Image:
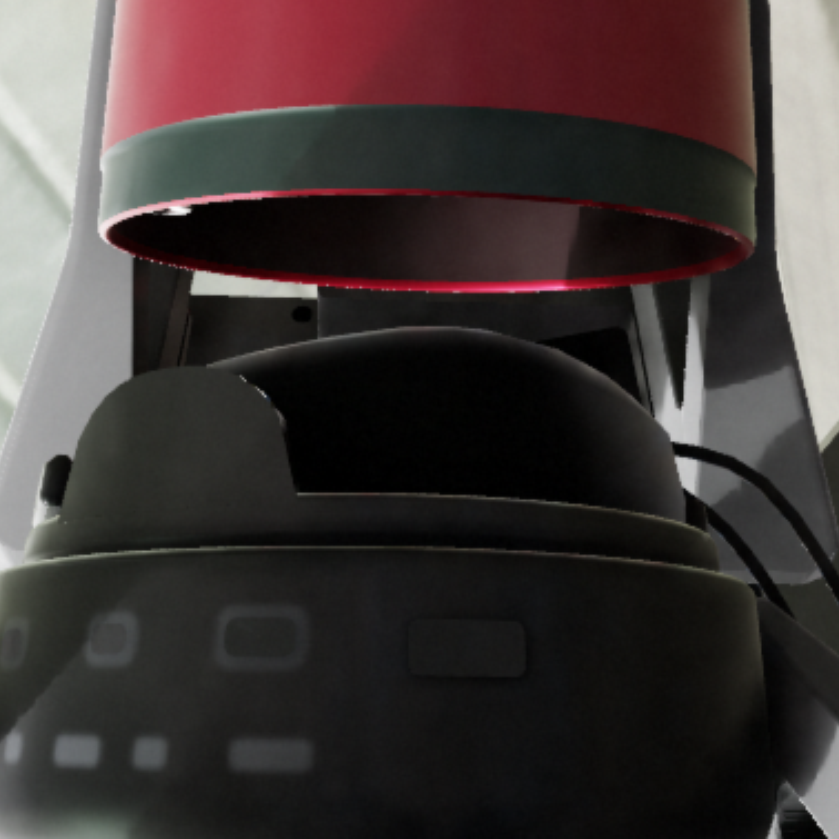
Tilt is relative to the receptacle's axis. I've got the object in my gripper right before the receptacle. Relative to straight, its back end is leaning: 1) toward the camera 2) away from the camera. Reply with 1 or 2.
1
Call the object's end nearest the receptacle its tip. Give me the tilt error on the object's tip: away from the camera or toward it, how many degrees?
Away from the camera, 12.5°
